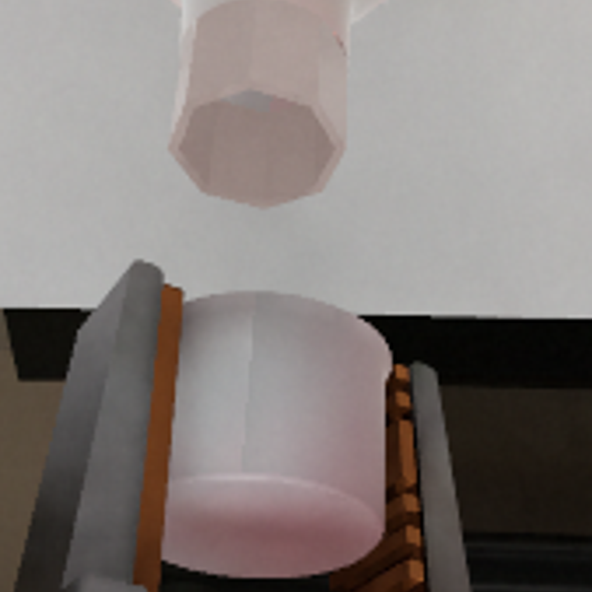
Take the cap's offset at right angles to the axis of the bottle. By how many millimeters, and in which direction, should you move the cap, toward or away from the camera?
7 mm toward the camera

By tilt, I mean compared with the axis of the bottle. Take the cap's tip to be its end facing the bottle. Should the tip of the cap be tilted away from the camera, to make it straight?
Yes

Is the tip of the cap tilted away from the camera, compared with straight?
No

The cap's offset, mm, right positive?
3 mm
